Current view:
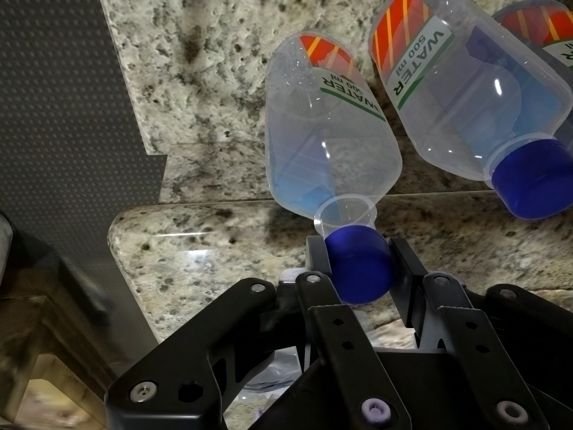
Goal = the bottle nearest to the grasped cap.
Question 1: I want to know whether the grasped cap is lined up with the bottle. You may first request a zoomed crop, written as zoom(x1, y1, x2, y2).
zoom(270, 180, 400, 310)
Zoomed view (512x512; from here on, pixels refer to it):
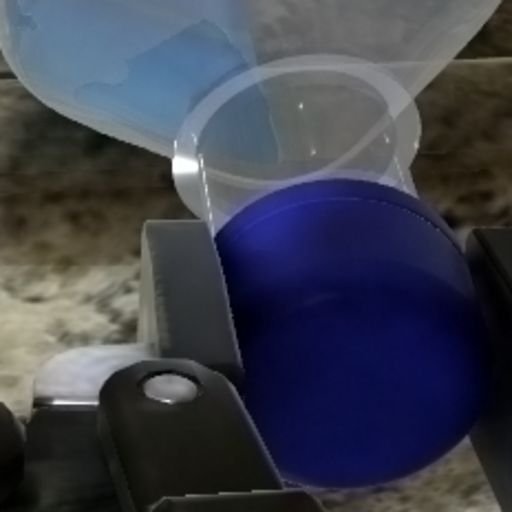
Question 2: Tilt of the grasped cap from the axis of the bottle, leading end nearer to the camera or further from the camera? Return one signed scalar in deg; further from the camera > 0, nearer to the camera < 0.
18
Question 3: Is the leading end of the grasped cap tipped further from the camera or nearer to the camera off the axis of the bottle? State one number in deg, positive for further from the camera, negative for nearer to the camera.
18
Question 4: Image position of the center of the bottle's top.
(317,242)
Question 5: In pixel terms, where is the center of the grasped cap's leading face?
(328,290)
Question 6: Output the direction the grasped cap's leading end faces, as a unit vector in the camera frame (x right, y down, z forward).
[0.02, -0.50, 0.86]
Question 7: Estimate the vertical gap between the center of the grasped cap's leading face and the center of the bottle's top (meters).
0.007 m
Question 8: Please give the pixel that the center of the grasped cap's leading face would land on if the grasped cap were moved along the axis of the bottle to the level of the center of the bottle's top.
(316,241)
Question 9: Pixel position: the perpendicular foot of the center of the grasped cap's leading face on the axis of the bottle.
(330,291)
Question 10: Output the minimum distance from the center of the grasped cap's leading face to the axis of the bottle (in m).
0.000 m
